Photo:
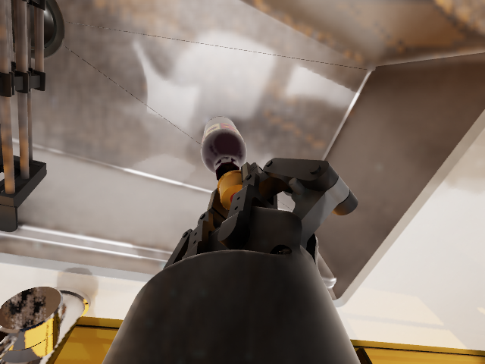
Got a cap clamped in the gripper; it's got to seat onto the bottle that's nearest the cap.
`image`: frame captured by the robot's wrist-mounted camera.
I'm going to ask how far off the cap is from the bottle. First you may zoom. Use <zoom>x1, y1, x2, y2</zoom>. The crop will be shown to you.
<zoom>190, 120, 290, 220</zoom>
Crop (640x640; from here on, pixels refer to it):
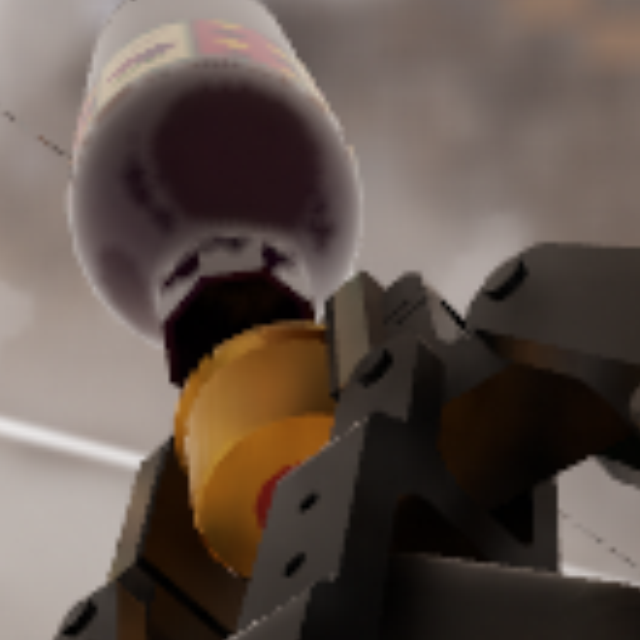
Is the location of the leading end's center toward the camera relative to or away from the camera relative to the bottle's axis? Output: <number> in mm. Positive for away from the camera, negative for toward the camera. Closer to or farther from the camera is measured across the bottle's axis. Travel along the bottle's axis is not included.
2.6
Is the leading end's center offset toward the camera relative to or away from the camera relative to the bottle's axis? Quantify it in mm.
away, 2.6 mm
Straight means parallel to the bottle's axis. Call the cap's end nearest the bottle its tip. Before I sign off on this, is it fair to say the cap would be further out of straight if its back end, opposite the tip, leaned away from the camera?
Yes
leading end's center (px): (289, 422)
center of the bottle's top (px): (241, 343)
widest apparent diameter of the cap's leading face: 230 px
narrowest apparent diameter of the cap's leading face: 191 px
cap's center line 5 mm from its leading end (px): (293, 442)
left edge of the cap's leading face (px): (176, 446)
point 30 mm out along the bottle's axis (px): (256, 424)
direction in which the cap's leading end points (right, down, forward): [-0.15, -0.52, 0.84]
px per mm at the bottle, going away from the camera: 5.8
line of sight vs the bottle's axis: 22.6°
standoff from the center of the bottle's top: 26.4 mm
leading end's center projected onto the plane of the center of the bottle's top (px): (273, 351)
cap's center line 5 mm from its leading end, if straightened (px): (293, 438)
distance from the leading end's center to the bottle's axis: 5.3 mm
